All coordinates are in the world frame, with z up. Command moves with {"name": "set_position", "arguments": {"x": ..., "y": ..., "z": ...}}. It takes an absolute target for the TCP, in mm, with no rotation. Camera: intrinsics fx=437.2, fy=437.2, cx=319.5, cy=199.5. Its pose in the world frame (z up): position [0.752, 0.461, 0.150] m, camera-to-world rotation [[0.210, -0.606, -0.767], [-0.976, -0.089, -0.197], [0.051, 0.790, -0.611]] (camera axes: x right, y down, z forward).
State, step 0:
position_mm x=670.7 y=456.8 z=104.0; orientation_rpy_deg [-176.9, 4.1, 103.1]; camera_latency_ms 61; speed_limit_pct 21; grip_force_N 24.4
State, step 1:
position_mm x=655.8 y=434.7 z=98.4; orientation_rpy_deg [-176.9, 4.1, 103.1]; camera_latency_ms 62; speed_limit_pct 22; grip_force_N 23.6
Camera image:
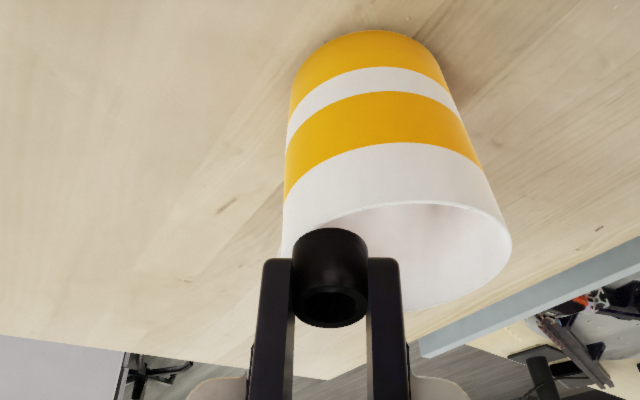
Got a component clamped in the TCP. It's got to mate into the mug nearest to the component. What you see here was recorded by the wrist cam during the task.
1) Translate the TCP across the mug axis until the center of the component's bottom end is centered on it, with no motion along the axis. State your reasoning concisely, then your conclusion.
Now at x=655.8 y=434.7 z=98.4
Move by x=-16.3 y=-24.9 z=0.0
x: 655.8 - 16.3 = 639.5
y: 434.7 - 24.9 = 409.8
z: 98.4 + 0.0 = 98.4
Answer: {"name": "set_position", "arguments": {"x": 639.5, "y": 409.8, "z": 98.4}}
